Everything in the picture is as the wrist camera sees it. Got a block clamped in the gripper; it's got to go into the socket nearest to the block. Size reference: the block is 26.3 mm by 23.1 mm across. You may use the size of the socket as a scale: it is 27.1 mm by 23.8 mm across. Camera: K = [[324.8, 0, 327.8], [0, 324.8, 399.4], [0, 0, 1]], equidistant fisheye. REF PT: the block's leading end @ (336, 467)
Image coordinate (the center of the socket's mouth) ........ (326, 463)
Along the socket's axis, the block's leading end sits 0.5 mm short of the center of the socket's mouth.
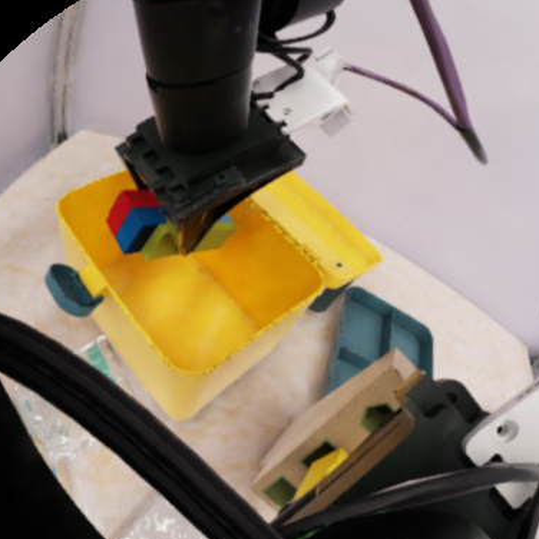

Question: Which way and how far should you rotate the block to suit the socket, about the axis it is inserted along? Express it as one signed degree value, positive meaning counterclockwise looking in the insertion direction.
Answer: +9°
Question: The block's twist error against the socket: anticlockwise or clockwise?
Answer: The twist error is clockwise.
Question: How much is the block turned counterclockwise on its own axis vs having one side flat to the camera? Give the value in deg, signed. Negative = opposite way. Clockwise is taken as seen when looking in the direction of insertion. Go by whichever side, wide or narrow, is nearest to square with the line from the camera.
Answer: -35
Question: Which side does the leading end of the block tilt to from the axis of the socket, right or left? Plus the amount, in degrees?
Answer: 0 deg
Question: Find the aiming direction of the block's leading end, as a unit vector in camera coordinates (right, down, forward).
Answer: [0.25, -0.40, 0.88]
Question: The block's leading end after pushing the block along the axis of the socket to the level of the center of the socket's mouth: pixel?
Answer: (337, 466)
